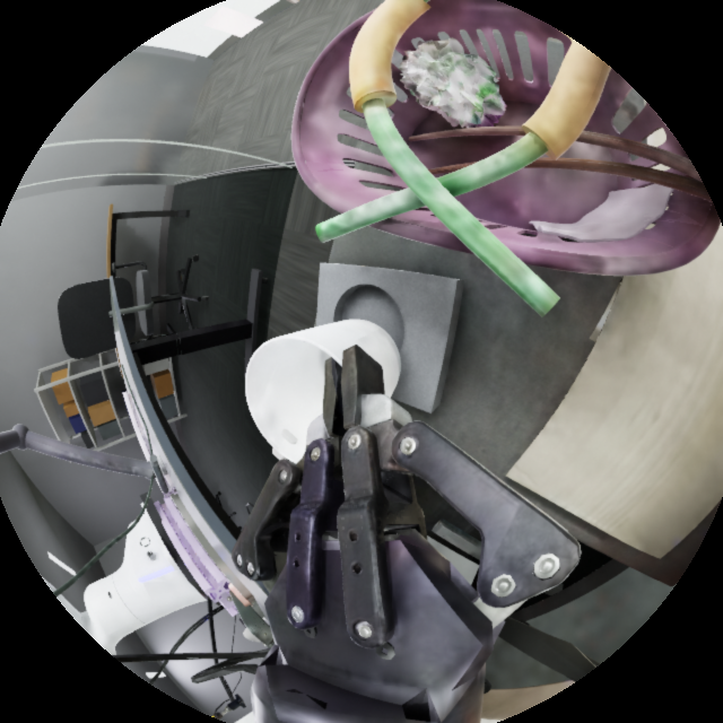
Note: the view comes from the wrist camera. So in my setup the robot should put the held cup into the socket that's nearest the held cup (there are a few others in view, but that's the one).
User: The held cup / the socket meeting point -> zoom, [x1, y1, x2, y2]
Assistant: [230, 220, 460, 450]
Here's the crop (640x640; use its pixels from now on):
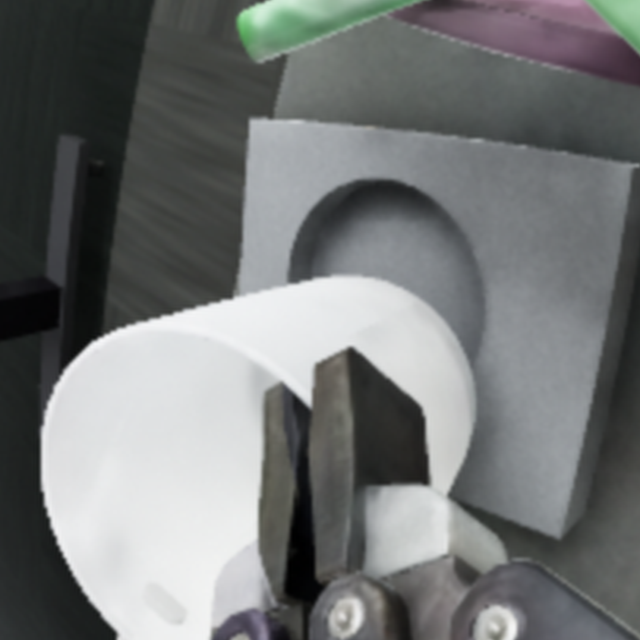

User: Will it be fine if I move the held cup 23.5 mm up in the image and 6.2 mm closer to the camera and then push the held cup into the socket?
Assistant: No. Swing the held cup's back end 6° up in the image and 14° farther from the camera, pivoting on its leading end. Then make that move, and push it straight in.

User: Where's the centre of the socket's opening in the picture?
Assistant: [378, 297]

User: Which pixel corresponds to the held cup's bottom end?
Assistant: [360, 393]

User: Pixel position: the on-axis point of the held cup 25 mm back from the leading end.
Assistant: [324, 422]

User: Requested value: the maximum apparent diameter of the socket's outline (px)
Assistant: 239

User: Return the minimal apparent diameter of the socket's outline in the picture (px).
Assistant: 193

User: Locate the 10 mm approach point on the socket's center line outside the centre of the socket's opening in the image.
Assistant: [357, 303]

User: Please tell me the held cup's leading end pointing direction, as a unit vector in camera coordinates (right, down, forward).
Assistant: [0.34, -0.28, 0.90]

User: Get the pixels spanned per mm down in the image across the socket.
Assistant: 3.6

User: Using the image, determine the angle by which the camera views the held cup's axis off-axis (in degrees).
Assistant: 27

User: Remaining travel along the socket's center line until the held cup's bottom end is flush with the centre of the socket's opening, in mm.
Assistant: 13.3 mm

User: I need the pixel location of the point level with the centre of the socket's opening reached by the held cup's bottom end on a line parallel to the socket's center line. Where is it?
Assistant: [387, 382]

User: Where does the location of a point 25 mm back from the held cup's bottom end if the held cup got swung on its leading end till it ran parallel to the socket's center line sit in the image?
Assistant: [300, 418]
